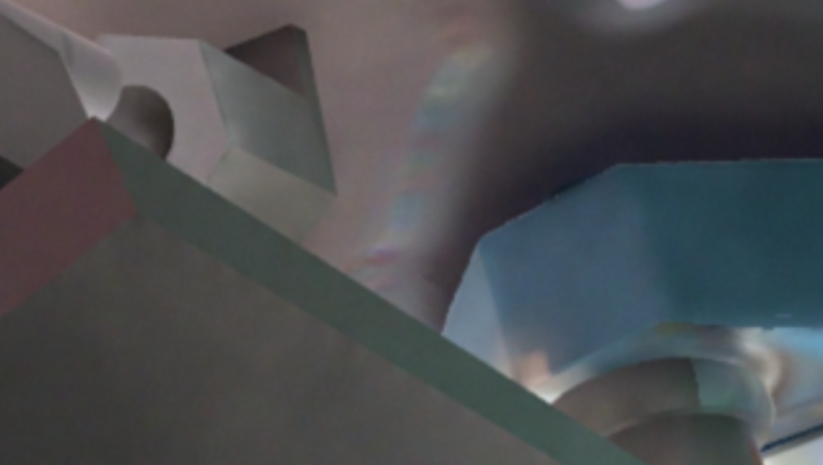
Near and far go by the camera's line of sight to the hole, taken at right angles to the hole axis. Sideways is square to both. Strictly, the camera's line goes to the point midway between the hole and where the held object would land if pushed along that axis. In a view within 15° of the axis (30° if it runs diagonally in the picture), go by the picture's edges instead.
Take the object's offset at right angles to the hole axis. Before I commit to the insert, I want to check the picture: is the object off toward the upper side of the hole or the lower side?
It's off toward the upper side in the picture.
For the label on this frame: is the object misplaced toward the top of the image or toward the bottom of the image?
Top
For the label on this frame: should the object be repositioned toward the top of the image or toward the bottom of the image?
Bottom
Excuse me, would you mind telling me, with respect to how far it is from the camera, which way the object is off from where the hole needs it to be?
Too near the camera
